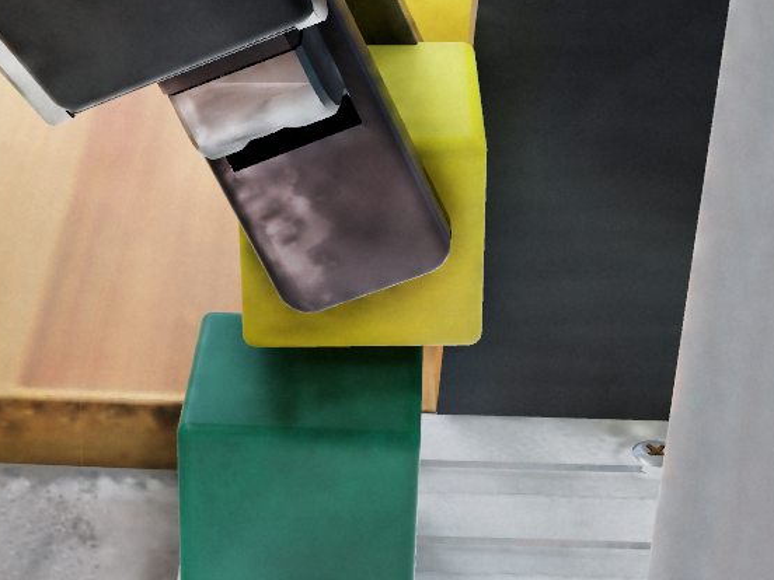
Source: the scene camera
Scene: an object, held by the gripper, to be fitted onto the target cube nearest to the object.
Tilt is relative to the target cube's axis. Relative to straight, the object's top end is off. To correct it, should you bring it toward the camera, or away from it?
away
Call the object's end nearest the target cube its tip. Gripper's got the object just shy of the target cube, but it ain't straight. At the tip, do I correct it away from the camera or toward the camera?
Toward
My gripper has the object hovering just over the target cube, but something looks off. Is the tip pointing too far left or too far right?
Too far right.
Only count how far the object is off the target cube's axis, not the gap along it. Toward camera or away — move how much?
11.9 mm toward the camera.
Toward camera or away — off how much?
11.9 mm away from the camera.
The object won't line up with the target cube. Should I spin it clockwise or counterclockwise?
Spin it 2° clockwise.
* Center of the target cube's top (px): (307, 367)
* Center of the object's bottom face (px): (361, 289)
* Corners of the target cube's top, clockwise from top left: (203, 303), (424, 316), (421, 439), (177, 424)
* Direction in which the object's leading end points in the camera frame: [0.02, 0.86, 0.50]
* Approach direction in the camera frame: [-0.04, 0.88, 0.47]
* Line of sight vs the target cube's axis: 58°
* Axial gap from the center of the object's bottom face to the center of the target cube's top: 5.0 mm
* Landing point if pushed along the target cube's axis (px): (359, 322)
